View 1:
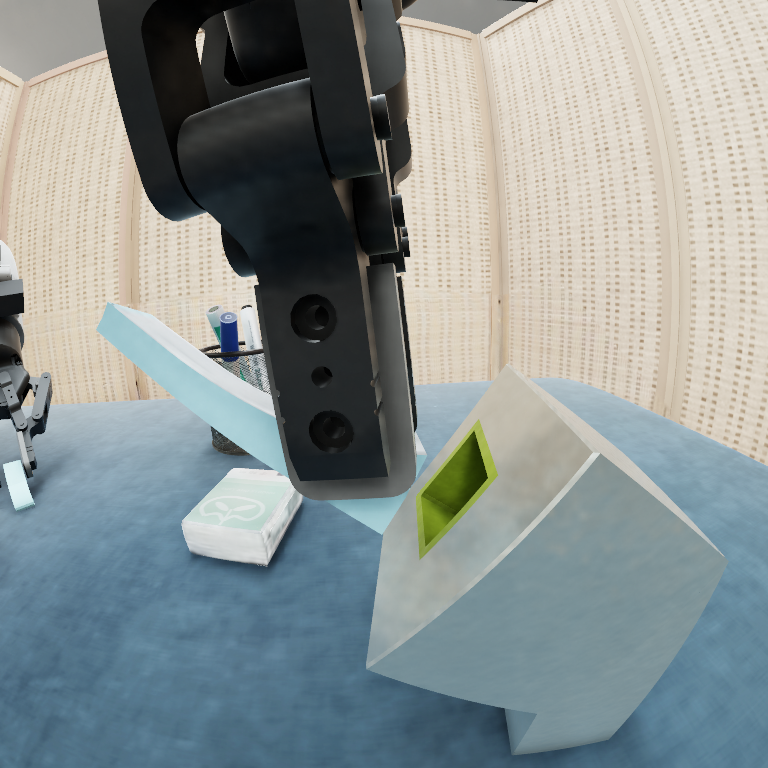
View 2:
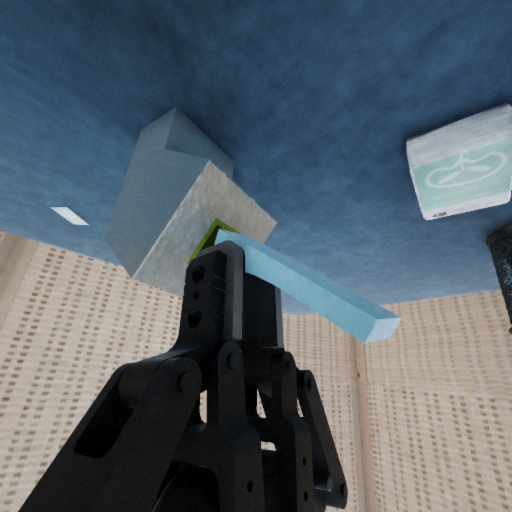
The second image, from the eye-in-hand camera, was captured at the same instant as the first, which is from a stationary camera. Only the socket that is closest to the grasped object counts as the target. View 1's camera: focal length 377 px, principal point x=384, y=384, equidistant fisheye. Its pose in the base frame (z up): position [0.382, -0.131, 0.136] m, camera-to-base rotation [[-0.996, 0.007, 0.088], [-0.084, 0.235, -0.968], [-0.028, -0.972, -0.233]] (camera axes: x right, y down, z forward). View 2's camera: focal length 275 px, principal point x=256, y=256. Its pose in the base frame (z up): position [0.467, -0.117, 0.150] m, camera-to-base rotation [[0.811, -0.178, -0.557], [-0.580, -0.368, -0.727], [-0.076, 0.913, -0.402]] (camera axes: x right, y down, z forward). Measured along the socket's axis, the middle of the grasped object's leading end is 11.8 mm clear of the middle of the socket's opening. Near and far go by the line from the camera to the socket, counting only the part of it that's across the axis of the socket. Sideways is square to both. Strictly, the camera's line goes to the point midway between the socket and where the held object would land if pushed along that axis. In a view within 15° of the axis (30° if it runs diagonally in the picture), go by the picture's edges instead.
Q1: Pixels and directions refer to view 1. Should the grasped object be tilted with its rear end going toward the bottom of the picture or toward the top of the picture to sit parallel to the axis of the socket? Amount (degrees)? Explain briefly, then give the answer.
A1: Leading end at x=401, y=485
50 mm back along its center line: x=205, y=363
If it were straight, that would be at x=206, y=359
The difference has a component of 3.7 px toward the bottom of the picture
At about 4.6 px/mm, that's 3.7 / 4.6 = 0.8 mm
Its rear end leans asin(0.8 / 50) = 1° that way, so its leading end points toward the top of the picture
Answer: 1 deg up
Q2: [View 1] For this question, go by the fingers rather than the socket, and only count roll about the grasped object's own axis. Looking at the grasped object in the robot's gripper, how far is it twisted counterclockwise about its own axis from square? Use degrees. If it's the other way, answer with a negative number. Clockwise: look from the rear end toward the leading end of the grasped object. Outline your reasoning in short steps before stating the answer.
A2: Across its leading end, its midline runs from x=378, y=519 to x=425, y=448
Square in the fingers, that would run from x=378, y=515 to x=426, y=451
So it's rolled about 11° counterclockwise
Answer: 11
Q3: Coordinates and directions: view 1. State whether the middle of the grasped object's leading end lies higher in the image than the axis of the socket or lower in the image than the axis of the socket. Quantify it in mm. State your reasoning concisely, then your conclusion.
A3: Leading end at x=401, y=485, socket at x=449, y=487
Gap along the axis ≈ 11.8 mm
Pushed straight in, it lands at x=445, y=510
Its miss has a component of 21.7 px toward the bottom of the picture
Scale that way ≈ 4.36 px/mm
Offset = 21.7 / 4.36 = 5.0 mm
Answer: 5.0 mm lower
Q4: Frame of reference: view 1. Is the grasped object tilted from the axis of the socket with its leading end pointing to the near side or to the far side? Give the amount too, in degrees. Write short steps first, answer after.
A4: If it were straight, the grasped object would be seen about 75° from end-on
It's seen about 76° from end-on
Its rear end leans 76 - 75 = 1° to the far side, so its leading end points to the near side
Answer: 1 deg to the near side
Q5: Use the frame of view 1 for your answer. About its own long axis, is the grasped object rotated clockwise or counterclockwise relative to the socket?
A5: counterclockwise
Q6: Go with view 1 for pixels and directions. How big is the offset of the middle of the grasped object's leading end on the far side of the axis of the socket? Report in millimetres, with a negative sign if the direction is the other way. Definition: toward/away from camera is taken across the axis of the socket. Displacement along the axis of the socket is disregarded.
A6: -4.7
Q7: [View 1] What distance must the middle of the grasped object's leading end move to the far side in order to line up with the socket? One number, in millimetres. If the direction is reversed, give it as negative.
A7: 4.7
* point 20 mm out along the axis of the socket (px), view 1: x=378, y=444
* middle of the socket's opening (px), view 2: x=221, y=251
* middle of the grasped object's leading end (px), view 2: x=228, y=250
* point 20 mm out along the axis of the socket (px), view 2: x=244, y=266
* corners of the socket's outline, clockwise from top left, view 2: x=218, y=221, x=247, y=242, x=224, y=278, x=192, y=262
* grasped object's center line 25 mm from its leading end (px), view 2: x=263, y=271
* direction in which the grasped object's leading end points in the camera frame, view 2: [-0.63, -0.35, 0.70]
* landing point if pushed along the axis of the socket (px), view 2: x=215, y=242
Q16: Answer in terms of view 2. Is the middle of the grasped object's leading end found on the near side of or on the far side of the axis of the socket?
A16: near side
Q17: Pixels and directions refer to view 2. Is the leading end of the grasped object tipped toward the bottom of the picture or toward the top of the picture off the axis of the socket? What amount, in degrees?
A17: 1 deg down
